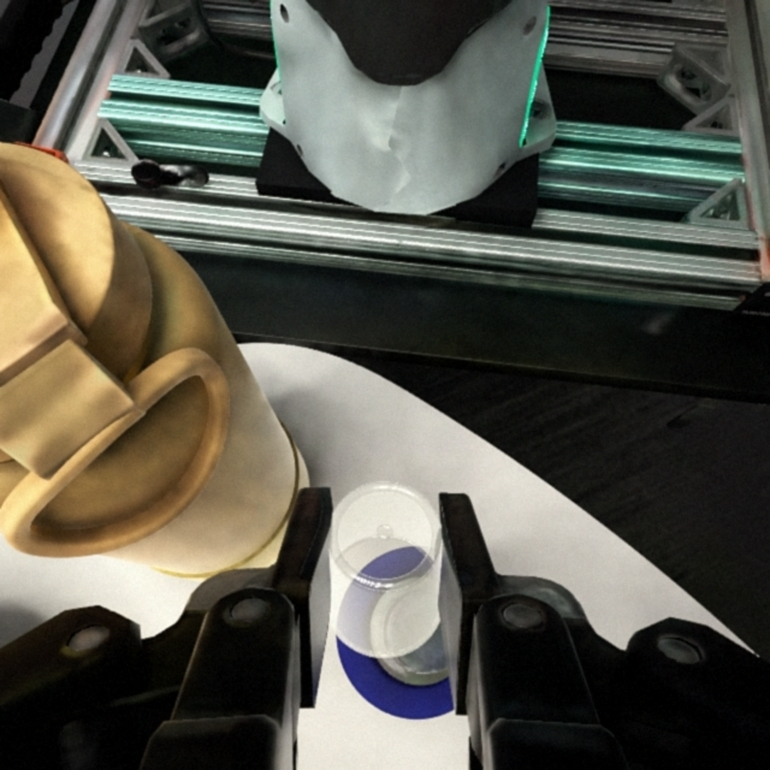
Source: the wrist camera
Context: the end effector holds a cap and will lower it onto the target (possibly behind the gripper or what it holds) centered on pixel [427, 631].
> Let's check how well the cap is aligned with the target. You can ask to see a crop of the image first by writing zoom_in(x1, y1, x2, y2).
zoom_in(220, 490, 500, 770)
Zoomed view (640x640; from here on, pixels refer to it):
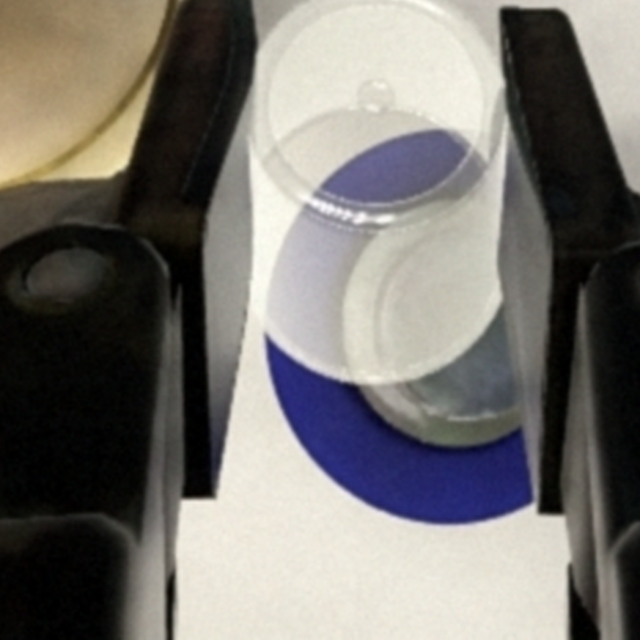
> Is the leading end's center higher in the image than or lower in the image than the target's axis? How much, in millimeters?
higher, 8 mm
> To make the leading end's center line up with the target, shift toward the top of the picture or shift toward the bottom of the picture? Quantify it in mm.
down, 8 mm
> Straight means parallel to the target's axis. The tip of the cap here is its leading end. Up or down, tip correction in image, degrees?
Up 16°
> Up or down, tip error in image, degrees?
Down 16°
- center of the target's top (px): [472, 324]
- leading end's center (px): [374, 235]
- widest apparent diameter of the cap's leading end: 282 px
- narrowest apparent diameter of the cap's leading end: 278 px
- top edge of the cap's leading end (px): [374, 103]
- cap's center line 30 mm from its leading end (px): [375, 111]
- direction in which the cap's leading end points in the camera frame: [-0.01, 0.62, 0.79]
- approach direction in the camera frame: [0.00, 0.38, 0.93]
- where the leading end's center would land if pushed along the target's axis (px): [374, 238]
